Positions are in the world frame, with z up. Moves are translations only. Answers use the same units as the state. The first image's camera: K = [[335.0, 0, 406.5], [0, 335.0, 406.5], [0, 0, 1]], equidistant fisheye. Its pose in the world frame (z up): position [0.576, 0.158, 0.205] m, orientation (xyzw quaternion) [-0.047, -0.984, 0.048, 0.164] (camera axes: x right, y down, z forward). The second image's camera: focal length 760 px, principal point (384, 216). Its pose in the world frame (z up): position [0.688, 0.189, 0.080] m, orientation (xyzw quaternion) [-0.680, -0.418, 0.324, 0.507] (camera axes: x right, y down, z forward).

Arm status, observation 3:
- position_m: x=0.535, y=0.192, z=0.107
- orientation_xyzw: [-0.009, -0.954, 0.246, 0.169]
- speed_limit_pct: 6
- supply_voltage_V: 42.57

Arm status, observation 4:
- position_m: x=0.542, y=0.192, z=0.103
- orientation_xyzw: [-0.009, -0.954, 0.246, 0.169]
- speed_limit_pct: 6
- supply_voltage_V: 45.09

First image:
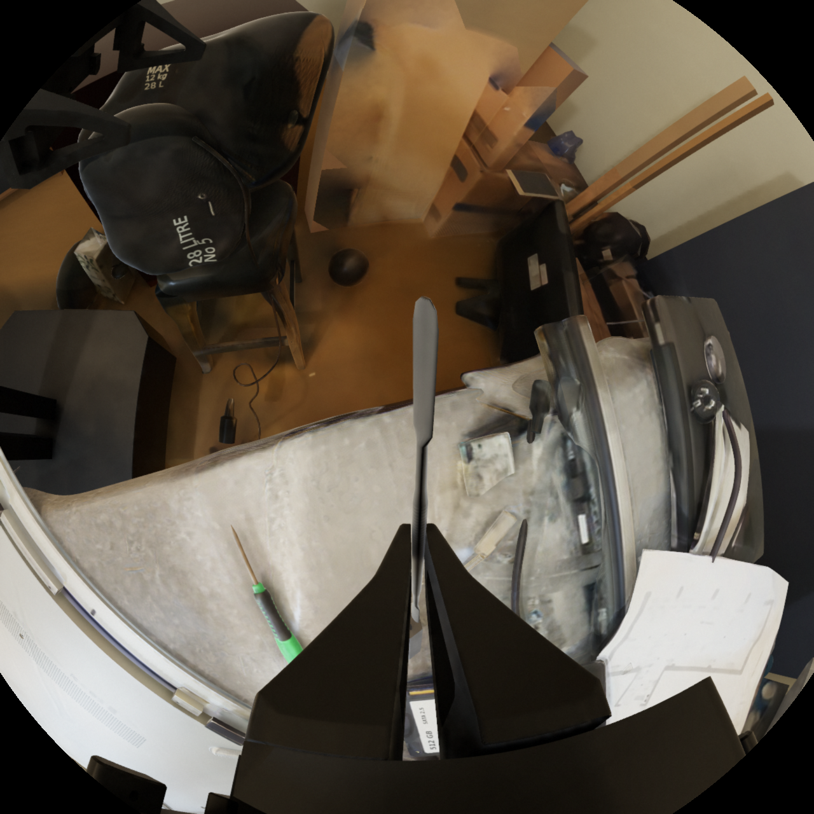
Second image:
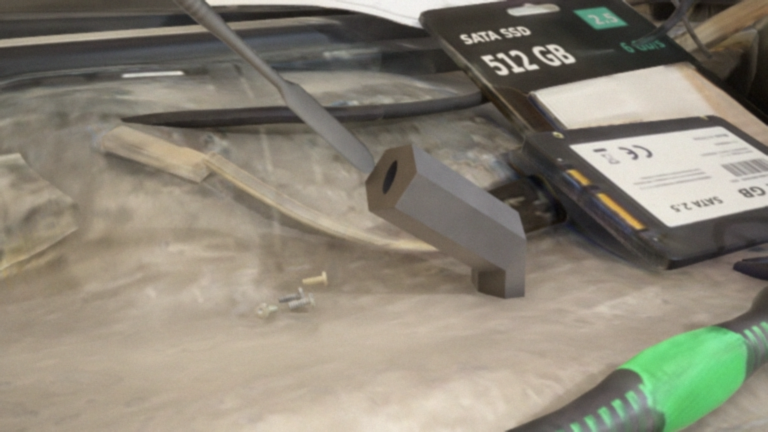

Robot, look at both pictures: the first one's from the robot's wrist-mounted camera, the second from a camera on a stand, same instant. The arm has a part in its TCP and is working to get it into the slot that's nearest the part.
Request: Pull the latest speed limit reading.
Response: 6%
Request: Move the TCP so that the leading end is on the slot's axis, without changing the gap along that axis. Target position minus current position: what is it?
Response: x=0.005, y=0.000, z=0.000
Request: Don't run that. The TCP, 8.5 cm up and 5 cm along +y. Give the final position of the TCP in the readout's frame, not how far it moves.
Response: x=0.542, y=0.242, z=0.188
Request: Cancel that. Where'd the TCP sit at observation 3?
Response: x=0.535, y=0.192, z=0.107
